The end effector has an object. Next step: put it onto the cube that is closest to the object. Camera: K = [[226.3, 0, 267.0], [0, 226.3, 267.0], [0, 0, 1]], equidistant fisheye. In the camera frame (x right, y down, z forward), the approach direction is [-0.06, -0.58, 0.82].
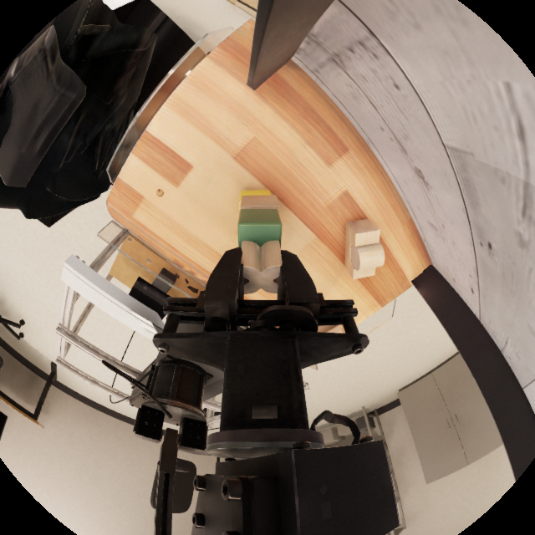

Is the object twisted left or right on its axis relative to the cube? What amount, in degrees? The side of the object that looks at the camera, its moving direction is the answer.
left, 1°
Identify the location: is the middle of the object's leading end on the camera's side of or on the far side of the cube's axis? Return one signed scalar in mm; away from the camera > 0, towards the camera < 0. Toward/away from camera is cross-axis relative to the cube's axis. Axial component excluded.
7.2
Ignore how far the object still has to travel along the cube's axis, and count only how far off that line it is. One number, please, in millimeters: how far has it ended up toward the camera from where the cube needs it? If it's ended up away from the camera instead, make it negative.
-7.2 mm
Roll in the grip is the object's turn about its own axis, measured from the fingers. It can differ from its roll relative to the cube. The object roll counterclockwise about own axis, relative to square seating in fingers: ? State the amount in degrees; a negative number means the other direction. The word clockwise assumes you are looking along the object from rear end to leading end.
2
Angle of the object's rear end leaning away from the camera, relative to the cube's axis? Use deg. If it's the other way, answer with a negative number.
8
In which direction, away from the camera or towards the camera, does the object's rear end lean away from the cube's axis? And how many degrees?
away, 8°
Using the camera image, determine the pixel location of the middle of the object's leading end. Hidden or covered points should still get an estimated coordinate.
(260, 254)
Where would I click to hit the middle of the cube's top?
(259, 243)
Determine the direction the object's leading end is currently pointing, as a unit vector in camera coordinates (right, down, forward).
[-0.04, -0.68, 0.73]
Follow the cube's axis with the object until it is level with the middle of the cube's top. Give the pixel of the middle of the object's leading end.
(260, 252)
